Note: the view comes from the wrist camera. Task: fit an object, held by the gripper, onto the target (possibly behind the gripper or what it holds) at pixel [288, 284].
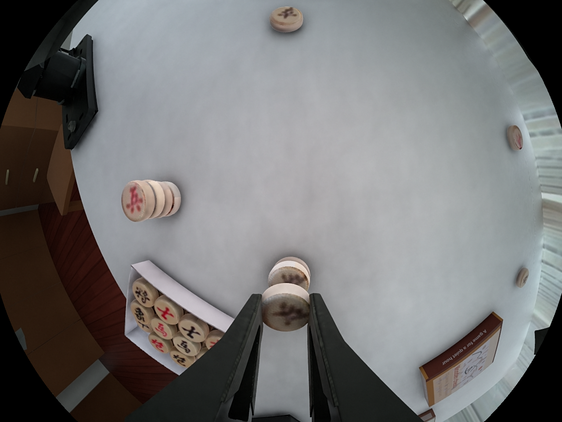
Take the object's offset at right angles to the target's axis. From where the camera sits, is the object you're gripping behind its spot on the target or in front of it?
In front
